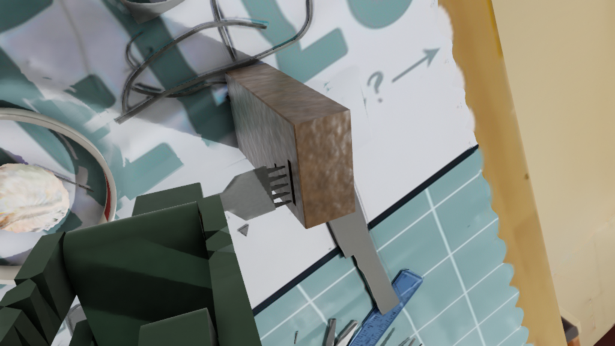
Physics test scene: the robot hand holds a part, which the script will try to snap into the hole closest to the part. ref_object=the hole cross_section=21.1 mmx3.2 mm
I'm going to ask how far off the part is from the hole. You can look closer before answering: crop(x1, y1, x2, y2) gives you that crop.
crop(200, 130, 300, 230)
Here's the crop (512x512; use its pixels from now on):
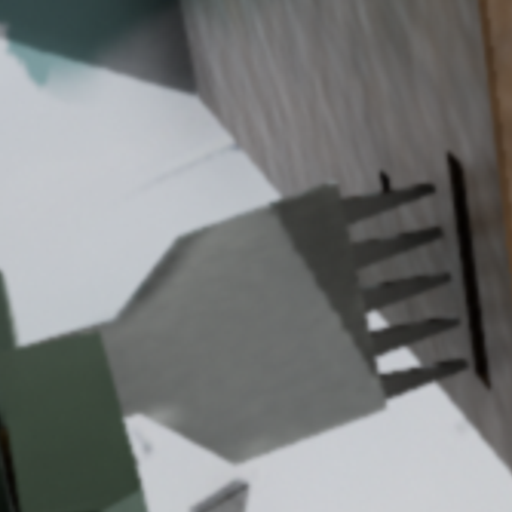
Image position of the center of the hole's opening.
(469, 273)
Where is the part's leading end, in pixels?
(452, 274)
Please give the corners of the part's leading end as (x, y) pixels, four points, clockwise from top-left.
(428, 181), (433, 182), (476, 366), (471, 364)
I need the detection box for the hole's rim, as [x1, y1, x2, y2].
[446, 148, 491, 392]
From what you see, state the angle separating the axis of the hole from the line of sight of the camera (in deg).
73°
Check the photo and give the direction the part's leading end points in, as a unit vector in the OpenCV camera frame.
[0.90, -0.27, 0.35]
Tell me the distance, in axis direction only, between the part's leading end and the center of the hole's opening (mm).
0 mm
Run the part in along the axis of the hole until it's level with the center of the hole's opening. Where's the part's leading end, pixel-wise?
(457, 272)
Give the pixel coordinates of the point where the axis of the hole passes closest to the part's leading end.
(464, 274)
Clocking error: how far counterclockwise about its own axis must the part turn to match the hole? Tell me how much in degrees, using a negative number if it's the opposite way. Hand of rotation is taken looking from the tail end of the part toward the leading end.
-18
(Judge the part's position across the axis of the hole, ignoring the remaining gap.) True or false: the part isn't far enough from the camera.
False
